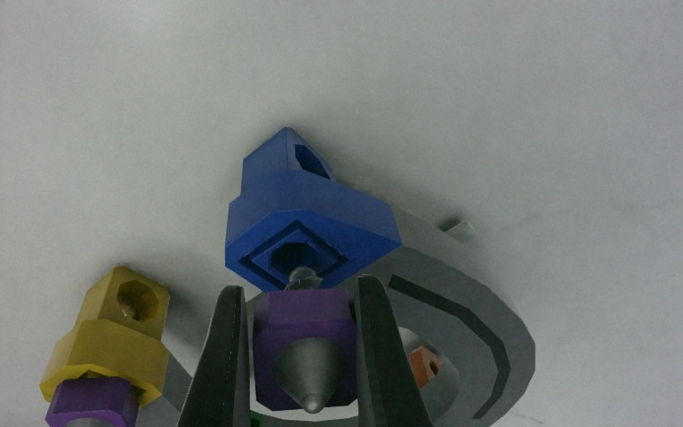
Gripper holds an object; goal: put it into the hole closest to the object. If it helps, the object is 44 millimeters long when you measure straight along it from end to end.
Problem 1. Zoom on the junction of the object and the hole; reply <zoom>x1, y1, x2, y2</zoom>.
<zoom>190, 160, 410, 380</zoom>
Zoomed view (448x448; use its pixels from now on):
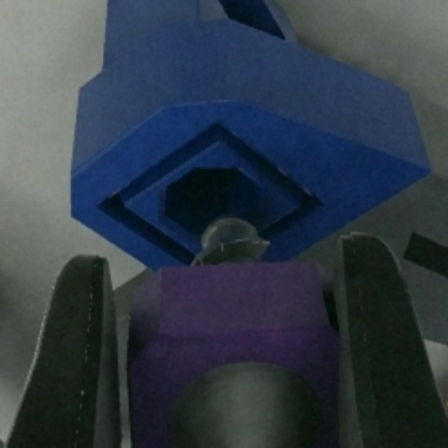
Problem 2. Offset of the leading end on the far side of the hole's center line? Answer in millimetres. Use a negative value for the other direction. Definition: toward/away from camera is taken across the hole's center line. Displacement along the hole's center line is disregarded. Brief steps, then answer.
Leading end at (229, 230), hole at (213, 206)
Gap along the axis ≈ 1.9 mm
Pushed straight in, it lands at (228, 219)
Its miss has a component of 14.0 px away from the camera
Scale that way ≈ 5.44 px/mm
Offset = 14.0 / 5.44 = 2.6 mm
=> 2.6
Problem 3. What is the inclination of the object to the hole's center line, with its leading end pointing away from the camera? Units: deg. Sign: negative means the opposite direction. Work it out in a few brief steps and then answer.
If it were straight, the object would be seen about 48° from end-on
It's seen about 31° from end-on
Its tail end leans 48 - 31 = 17° toward the camera, so its leading end points away from the camera
=> 17
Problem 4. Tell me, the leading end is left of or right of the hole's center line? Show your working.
Leading end at (229, 230), hole at (213, 206)
Gap along the axis ≈ 1.9 mm
Pushed straight in, it lands at (228, 219)
Its miss has a component of 13.9 px right
Scale that way ≈ 8.03 px/mm
Offset = 13.9 / 8.03 = 1.7 mm
=> right
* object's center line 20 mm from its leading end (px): (237, 329)
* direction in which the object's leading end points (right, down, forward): [-0.12, -0.41, 0.91]
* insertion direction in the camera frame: [-0.11, -0.66, 0.75]
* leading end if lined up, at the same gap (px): (214, 217)
